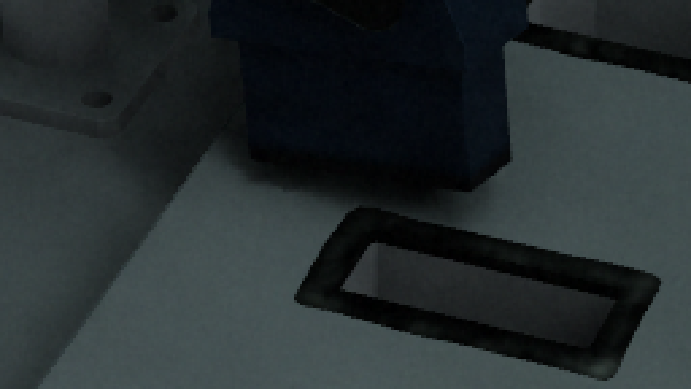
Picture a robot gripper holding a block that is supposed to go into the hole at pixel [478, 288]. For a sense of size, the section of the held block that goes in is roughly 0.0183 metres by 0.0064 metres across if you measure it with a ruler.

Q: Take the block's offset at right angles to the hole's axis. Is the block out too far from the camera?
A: Yes
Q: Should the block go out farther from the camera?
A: No
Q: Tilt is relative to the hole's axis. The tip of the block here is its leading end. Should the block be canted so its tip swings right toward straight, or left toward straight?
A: Left
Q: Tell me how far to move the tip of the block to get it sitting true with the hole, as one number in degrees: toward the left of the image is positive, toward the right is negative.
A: 4°
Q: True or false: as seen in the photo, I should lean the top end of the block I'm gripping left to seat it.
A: False
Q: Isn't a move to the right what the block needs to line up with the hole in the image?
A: Yes
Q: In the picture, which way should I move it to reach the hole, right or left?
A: right
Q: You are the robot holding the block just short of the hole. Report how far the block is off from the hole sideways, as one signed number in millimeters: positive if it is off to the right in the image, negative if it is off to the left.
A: -7.0 mm
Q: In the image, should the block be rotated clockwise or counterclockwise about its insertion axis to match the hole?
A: counterclockwise
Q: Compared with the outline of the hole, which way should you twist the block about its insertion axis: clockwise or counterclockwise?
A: Twist it counterclockwise.
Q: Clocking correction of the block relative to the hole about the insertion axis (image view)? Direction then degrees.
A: CCW 7 deg
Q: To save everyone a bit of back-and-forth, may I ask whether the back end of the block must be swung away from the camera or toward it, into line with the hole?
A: Toward
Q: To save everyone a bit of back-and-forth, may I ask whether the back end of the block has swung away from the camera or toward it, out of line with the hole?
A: Away
